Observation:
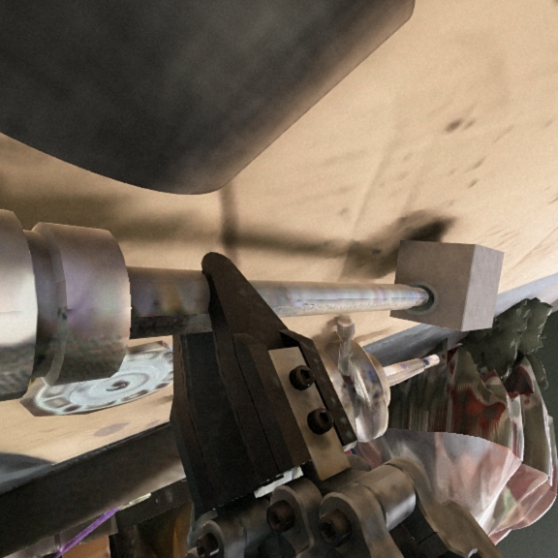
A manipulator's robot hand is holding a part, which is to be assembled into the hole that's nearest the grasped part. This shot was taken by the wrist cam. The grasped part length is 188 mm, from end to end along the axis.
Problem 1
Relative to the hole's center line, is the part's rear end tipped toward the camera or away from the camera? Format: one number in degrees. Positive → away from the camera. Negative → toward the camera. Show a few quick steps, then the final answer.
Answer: Leading end at (417, 296)
50 mm back along its center line: (360, 298)
If it were straight, that would be at (359, 295)
The difference has a component of 1.5 px toward the camera
At about 2.0 px/mm, that's 1.5 / 2.0 = 0.8 mm
Its rear end leans asin(0.8 / 50) = 1° that way, so its leading end points away from the camera
So: -1

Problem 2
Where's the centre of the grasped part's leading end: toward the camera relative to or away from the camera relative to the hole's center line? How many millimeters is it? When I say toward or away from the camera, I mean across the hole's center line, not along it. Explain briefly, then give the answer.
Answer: Leading end at (417, 296), hole at (417, 298)
Gap along the axis ≈ 3.6 mm
Pushed straight in, it lands at (420, 296)
Its miss has a component of 3.1 px toward the camera
Scale that way ≈ 1.81 px/mm
Offset = 3.1 / 1.81 = 1.7 mm
So: toward, 1.7 mm

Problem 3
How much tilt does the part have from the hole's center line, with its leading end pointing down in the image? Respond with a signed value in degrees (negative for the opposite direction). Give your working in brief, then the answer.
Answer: Leading end at (417, 296)
50 mm back along its center line: (360, 298)
If it were straight, that would be at (359, 295)
The difference has a component of 2.9 px down in the image
At about 2.42 px/mm, that's 2.9 / 2.42 = 1.2 mm
Its rear end leans asin(1.2 / 50) = 1° that way, so its leading end points up in the image
So: -1

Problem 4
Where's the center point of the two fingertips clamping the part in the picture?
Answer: (197, 272)

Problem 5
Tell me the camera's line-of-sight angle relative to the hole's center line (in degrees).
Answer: 27°
